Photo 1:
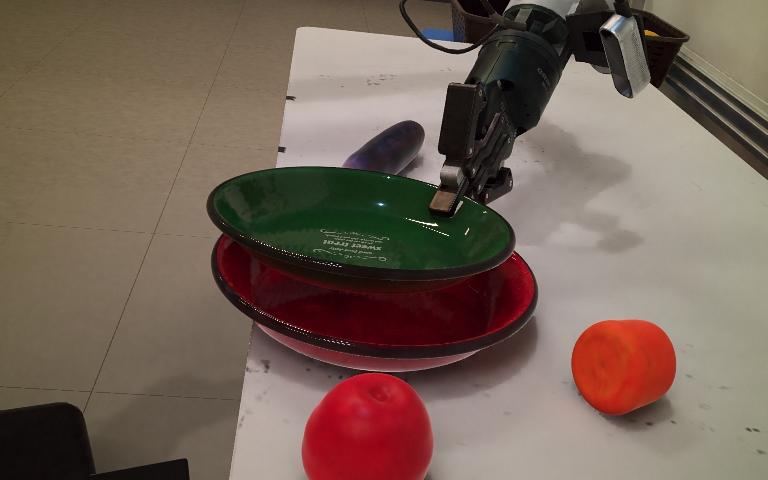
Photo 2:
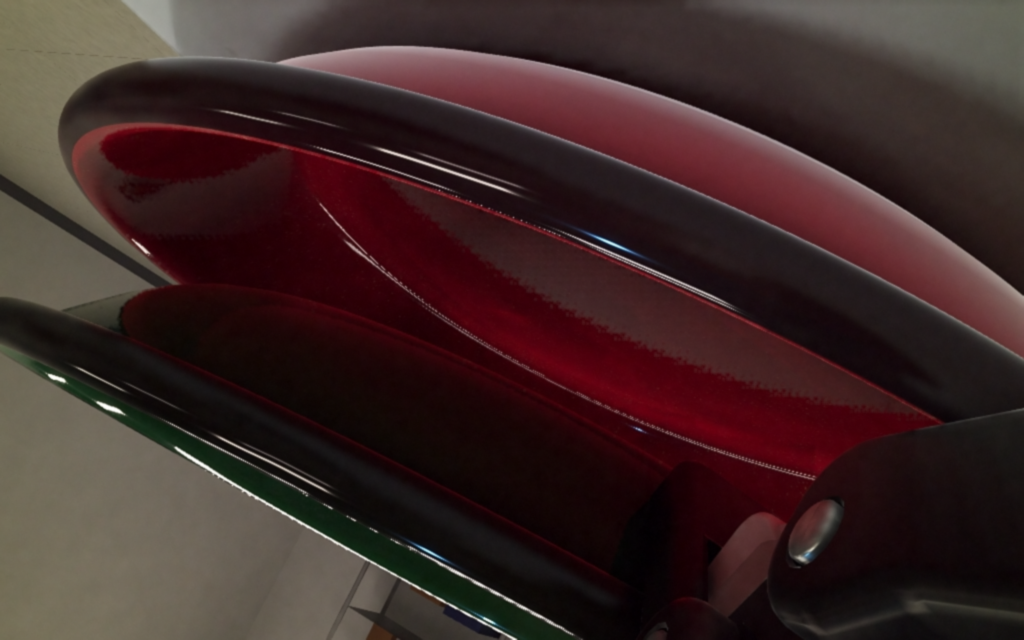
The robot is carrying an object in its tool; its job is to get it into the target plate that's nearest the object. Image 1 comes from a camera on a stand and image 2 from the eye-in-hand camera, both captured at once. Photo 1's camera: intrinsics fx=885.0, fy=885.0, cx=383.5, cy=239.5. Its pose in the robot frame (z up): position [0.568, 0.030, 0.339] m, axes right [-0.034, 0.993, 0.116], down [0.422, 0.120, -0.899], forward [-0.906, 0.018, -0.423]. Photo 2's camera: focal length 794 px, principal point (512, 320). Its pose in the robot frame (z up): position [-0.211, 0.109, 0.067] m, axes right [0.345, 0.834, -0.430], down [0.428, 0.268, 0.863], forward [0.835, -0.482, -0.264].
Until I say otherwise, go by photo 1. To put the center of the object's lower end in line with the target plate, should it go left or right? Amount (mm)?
15.0 mm right

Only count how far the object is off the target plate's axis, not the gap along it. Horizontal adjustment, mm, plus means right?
15.0 mm

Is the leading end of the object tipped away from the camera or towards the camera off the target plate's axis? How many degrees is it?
5 deg towards

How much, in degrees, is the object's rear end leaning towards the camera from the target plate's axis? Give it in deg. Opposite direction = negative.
-5

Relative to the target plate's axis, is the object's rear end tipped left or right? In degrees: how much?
1 deg right

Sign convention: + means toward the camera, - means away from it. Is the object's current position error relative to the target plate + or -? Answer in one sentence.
The error is +.

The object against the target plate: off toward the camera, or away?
toward the camera
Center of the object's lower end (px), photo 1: (358, 250)
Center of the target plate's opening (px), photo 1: (377, 261)
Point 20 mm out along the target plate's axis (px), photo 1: (380, 238)
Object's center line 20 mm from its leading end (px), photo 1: (361, 225)
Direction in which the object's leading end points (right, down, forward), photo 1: [-0.13, 0.93, 0.34]
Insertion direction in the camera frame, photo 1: [-0.12, 0.90, 0.42]
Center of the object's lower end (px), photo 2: (508, 474)
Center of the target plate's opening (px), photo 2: (570, 451)
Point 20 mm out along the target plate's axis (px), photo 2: (535, 530)
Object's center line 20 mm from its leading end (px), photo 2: (470, 549)
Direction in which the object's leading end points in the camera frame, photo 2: [0.45, -0.83, 0.34]
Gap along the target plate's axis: 10.3 mm
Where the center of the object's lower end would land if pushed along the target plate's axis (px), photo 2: (526, 437)
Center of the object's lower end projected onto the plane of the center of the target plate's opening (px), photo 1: (357, 262)

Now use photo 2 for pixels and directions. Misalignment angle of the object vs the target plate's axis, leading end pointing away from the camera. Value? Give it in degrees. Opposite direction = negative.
5

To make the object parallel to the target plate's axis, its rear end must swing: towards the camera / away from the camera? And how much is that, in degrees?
5 deg away

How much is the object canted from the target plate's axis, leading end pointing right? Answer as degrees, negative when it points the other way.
1

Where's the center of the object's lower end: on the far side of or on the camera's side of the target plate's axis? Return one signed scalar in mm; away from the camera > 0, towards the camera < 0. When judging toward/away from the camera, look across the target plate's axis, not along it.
11.6
